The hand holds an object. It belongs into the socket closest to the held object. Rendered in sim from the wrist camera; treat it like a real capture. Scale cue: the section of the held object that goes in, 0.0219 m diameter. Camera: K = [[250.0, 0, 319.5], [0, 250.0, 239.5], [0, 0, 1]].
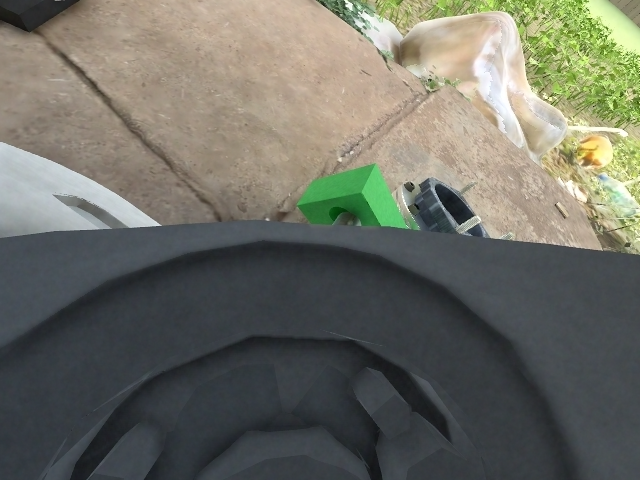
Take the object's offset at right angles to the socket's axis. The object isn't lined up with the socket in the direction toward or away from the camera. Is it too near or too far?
Too near
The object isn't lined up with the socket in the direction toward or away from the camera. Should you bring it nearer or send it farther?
Farther
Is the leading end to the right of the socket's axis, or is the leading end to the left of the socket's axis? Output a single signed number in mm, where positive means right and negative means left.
8
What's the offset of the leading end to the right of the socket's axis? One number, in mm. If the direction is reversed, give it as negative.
8
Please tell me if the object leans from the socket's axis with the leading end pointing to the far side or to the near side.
Far side
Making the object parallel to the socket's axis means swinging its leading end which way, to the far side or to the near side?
Near side
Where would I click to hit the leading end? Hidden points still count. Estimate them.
(349, 222)
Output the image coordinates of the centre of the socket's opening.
(341, 216)
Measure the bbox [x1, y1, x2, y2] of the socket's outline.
[328, 206, 353, 226]
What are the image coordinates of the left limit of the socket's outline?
(329, 210)
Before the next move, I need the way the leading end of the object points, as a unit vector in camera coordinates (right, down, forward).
[0.44, -0.65, 0.62]
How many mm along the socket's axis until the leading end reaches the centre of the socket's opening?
3 mm
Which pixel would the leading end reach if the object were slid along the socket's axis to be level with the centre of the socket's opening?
(350, 219)
